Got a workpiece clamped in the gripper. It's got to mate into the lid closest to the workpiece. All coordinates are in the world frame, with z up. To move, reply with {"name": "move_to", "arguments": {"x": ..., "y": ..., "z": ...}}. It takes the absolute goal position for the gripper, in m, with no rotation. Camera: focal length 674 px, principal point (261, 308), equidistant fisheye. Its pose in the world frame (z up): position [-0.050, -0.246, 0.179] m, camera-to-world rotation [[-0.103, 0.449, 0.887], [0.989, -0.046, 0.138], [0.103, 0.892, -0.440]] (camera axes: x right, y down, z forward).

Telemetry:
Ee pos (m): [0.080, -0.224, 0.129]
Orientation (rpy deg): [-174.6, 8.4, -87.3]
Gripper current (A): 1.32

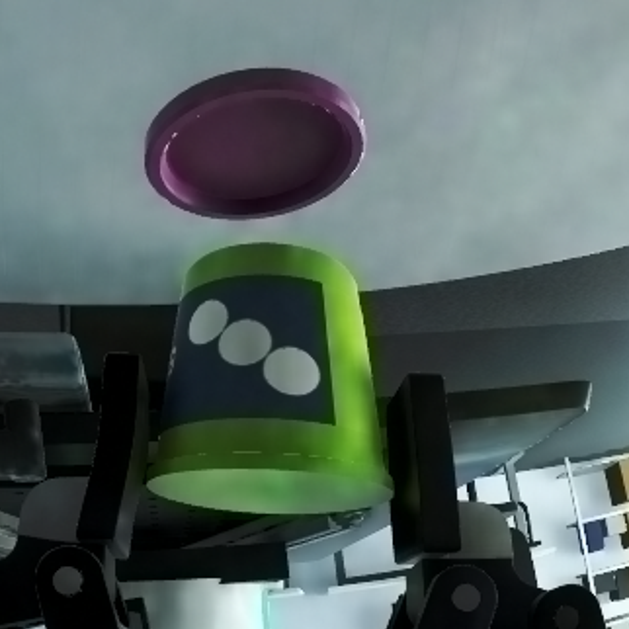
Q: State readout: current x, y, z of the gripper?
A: [0.080, -0.224, 0.129]
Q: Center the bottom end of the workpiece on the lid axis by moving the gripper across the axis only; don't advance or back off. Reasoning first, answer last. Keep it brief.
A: Now at [0.080, -0.224, 0.129]
Move by [-0.009, -0.001, 0.000]
x: 0.080 - 0.009 = 0.071
y: -0.224 - 0.001 = -0.225
z: 0.129 + 0.000 = 0.129
Answer: {"name": "move_to", "arguments": {"x": 0.071, "y": -0.225, "z": 0.129}}
